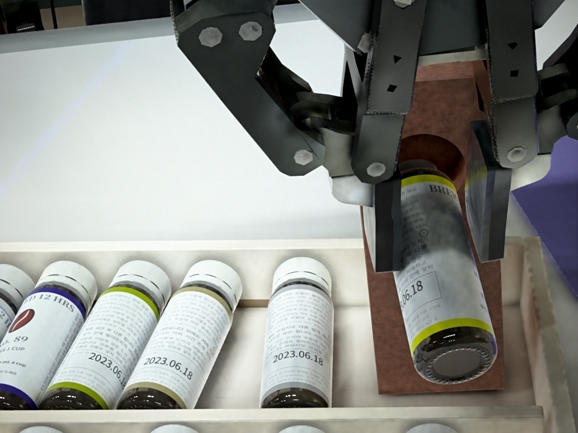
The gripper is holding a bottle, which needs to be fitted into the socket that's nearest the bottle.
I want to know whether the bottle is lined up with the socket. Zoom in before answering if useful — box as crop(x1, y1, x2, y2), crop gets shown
crop(228, 50, 578, 400)
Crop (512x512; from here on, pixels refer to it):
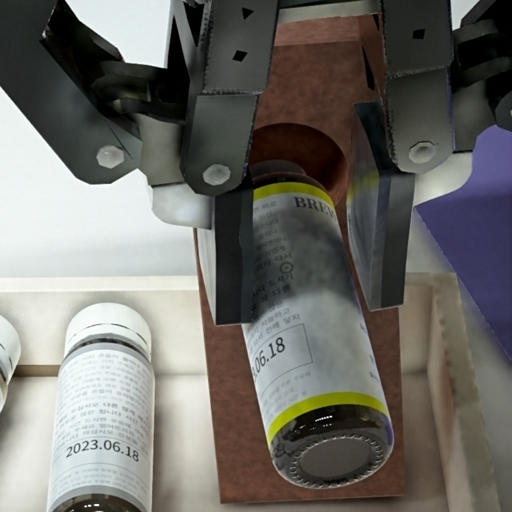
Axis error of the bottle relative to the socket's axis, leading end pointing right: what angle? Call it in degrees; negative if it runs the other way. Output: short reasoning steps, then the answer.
Leading end at (269, 185)
50 mm back along its center line: (316, 379)
If it were straight, that would be at (273, 329)
The difference has a component of 41.9 px right
At about 5.24 px/mm, that's 41.9 / 5.24 = 8.0 mm
Its rear end leans asin(8.0 / 50) = 9° that way, so its leading end points left
So: -9
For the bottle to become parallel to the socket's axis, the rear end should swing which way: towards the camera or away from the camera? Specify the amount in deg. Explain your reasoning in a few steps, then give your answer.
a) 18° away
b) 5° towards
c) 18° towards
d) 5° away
If it were straight, the bottle would be seen about 33° from end-on
It's seen about 51° from end-on
Its rear end leans 51 - 33 = 18° away from the camera, so its leading end points towards the camera
So: c
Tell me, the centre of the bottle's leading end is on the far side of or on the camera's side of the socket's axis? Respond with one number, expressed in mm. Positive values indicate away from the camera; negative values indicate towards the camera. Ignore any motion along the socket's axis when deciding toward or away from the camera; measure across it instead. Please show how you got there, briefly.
Leading end at (269, 185), socket at (285, 176)
Gap along the axis ≈ 6.0 mm
Pushed straight in, it lands at (268, 169)
Its miss has a component of 7.0 px towards the camera
Scale that way ≈ 3.99 px/mm
Offset = 7.0 / 3.99 = 1.8 mm
So: -1.8
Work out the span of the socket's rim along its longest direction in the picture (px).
126
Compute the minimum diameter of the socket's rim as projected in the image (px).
104
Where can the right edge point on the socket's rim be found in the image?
(348, 173)
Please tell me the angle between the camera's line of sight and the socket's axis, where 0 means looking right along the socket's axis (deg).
33
